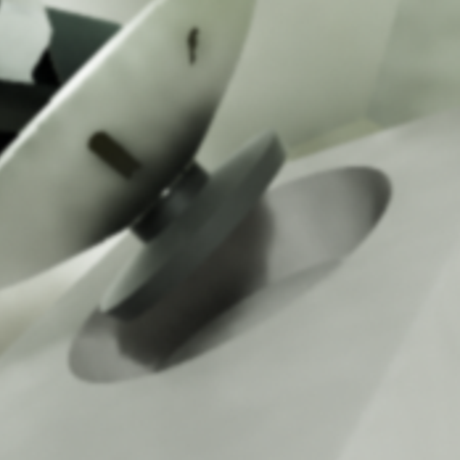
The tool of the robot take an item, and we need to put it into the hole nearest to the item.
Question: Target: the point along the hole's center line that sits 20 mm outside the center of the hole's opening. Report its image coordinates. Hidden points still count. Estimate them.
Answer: (163, 164)
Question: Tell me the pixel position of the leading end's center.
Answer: (201, 233)
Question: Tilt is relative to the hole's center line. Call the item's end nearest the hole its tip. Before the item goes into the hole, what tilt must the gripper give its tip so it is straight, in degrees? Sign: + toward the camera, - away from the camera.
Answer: -5.9°
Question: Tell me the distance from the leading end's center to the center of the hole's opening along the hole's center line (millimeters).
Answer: 6.9 mm
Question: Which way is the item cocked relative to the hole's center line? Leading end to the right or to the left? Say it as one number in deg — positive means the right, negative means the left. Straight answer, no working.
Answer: +14.9
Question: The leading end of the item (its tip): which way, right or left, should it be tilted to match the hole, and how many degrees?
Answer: Left, 14.9°
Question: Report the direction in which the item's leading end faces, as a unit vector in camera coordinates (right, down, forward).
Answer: [0.70, 0.66, 0.27]
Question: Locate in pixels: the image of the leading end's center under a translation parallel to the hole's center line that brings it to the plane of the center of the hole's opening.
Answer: (222, 266)
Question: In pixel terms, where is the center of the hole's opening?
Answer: (223, 264)
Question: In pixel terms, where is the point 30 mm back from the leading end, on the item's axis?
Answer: (71, 108)
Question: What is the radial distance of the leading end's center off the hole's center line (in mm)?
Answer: 1.0 mm
